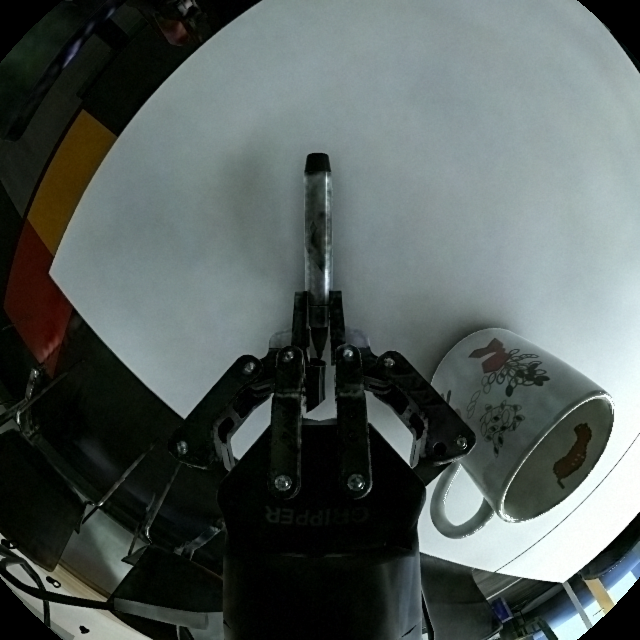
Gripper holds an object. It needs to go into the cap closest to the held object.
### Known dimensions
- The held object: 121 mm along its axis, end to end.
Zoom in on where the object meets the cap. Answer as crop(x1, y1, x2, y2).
crop(280, 280, 380, 380)
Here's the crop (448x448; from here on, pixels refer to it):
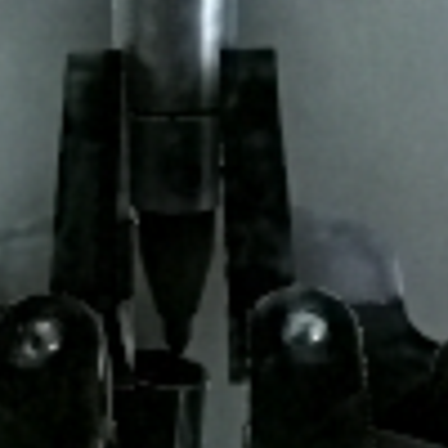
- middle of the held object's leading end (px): (177, 354)
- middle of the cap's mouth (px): (155, 366)
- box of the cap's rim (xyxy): [108, 348, 202, 386]
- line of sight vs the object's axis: 63 degrees
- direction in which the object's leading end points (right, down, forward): [0.01, 0.95, 0.32]
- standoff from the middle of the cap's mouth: 3.8 mm
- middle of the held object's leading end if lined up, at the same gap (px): (160, 342)
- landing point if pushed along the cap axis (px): (172, 379)
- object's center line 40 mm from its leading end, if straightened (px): (233, 73)
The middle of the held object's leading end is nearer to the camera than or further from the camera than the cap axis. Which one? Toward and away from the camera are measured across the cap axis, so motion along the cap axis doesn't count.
nearer
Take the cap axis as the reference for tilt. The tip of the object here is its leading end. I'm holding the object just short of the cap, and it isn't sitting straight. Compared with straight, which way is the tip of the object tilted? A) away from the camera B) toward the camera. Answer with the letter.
A
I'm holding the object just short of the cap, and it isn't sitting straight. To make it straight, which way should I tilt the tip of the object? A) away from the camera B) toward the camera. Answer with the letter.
B
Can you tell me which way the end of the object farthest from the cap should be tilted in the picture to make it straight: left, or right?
Right
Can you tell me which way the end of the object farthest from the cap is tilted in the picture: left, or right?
Left
